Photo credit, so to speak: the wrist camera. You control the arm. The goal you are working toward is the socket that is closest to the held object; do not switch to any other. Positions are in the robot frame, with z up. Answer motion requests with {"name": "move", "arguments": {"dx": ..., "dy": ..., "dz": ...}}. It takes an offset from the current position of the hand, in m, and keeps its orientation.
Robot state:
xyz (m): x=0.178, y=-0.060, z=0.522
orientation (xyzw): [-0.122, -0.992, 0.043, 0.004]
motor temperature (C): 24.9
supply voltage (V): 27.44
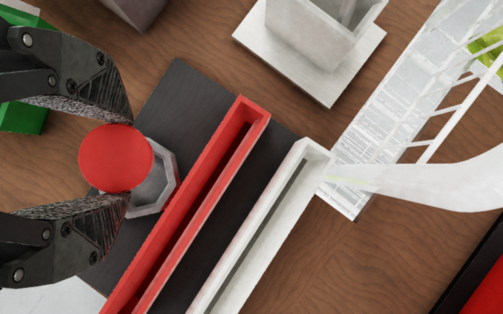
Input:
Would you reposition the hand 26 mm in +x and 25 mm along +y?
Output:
{"name": "move", "arguments": {"dx": 0.026, "dy": 0.025, "dz": 0.000}}
